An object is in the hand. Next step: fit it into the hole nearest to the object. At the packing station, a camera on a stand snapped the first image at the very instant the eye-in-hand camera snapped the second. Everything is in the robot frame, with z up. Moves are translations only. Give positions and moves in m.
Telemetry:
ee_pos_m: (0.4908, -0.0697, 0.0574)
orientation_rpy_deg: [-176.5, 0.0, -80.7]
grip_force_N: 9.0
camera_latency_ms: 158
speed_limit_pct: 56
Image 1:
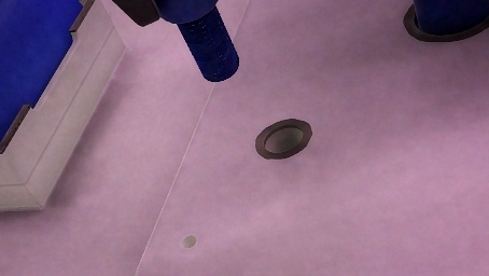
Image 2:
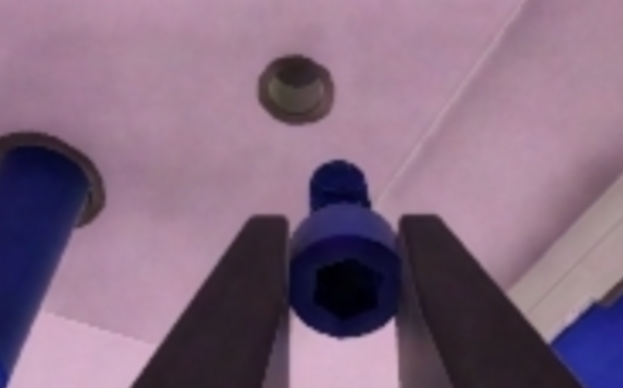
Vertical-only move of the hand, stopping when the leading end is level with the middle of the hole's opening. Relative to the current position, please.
(0.0000, 0.0000, -0.0204)
